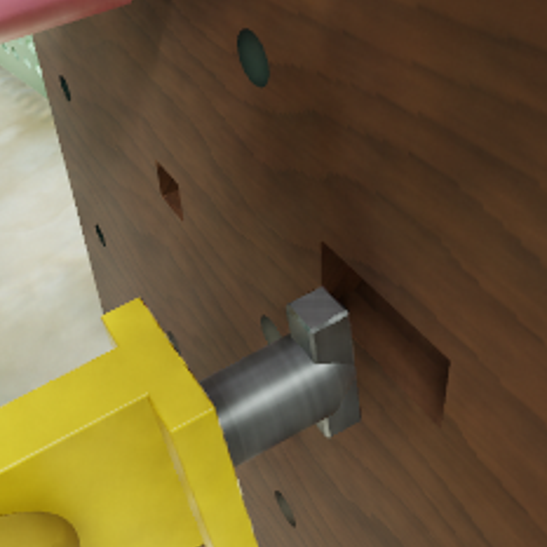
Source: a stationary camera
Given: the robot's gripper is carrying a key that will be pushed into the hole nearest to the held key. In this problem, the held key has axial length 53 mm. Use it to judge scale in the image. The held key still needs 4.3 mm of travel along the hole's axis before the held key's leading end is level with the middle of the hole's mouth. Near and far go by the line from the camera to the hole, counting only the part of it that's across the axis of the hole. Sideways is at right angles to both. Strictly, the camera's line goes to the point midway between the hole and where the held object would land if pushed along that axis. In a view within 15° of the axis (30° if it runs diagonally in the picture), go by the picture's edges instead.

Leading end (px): [344, 355]
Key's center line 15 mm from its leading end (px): [200, 431]
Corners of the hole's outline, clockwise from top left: [321, 239], [452, 362], [443, 429], [322, 302]
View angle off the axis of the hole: 65°
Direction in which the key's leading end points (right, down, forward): [0.89, -0.44, 0.11]
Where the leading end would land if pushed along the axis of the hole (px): [383, 337]

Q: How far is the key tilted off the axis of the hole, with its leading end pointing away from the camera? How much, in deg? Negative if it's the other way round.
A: -4

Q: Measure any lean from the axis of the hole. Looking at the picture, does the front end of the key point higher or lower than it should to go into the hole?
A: higher
